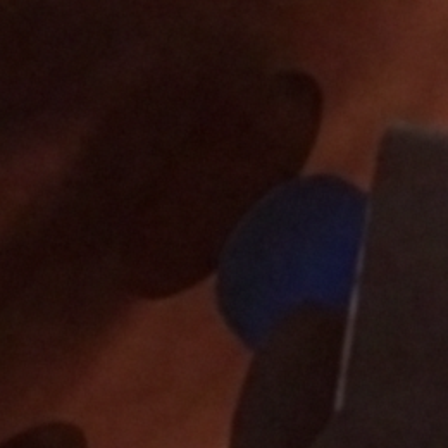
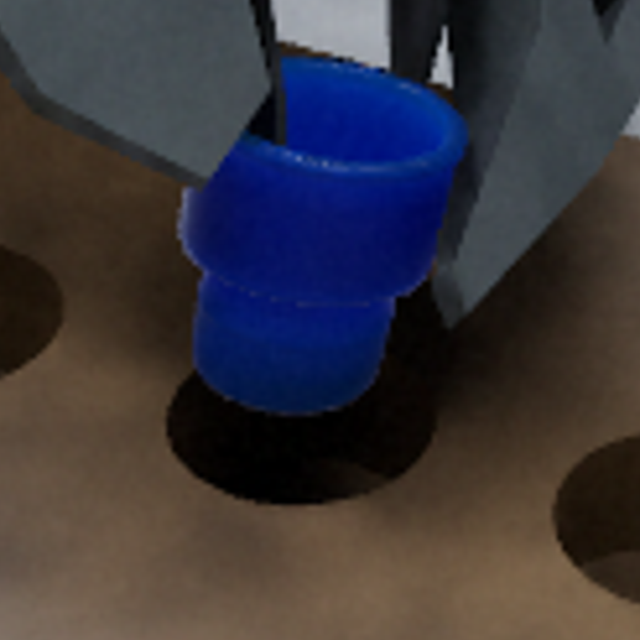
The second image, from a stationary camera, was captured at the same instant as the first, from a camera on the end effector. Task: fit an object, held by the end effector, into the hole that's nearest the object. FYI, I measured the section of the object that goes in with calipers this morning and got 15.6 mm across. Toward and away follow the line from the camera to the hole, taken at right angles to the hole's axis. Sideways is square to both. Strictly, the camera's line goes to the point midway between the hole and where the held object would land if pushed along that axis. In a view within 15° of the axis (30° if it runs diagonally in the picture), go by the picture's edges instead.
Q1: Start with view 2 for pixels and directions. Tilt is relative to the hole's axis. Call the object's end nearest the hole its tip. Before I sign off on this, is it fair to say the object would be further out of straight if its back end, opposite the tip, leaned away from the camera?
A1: Yes

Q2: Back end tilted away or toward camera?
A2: away

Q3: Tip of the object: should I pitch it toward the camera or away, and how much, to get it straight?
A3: Away, 9°

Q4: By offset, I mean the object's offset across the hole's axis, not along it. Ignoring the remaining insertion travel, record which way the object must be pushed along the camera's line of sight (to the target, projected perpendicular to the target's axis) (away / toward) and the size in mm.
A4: Away, 1.0 mm

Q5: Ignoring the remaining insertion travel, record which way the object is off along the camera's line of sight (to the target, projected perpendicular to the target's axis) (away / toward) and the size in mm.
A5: Toward, 1.0 mm

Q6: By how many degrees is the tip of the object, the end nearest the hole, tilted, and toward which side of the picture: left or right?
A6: 7° to the left

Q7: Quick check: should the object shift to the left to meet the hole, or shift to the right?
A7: It should shift to the right.
